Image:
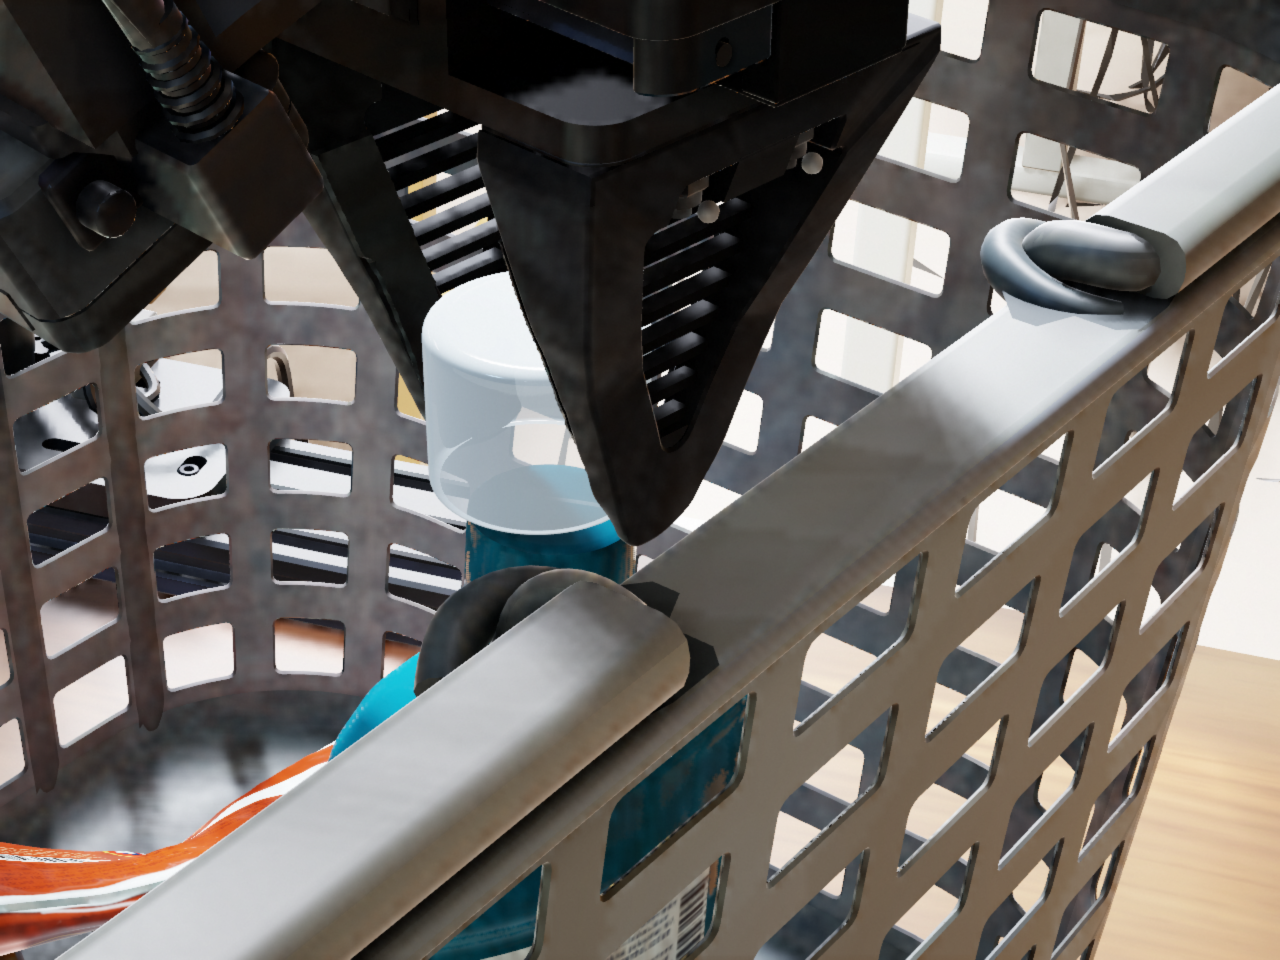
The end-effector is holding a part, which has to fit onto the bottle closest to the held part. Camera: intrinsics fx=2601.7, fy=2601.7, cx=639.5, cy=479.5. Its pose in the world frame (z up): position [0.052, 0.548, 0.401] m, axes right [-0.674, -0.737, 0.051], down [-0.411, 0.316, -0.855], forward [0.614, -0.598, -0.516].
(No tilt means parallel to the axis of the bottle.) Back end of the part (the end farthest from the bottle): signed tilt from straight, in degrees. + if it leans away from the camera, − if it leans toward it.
-2°
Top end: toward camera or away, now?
toward
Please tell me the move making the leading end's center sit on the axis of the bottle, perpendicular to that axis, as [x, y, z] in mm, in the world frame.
[-1.2, -1.9, 0.0]
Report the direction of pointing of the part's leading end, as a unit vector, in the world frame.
[0.00, -0.05, -1.00]
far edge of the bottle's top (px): (554, 459)
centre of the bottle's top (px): (552, 503)
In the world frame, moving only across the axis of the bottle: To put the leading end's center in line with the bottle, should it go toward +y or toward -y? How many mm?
1.9 mm -y
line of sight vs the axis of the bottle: 58°
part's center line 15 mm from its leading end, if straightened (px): (542, 388)
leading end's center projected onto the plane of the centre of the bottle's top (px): (537, 503)
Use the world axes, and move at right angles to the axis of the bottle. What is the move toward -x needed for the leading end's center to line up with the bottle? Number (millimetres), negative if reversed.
1.2
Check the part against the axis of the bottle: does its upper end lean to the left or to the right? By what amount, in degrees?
2° left
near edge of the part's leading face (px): (536, 537)
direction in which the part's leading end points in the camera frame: [-0.01, 0.84, 0.54]
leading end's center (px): (538, 475)
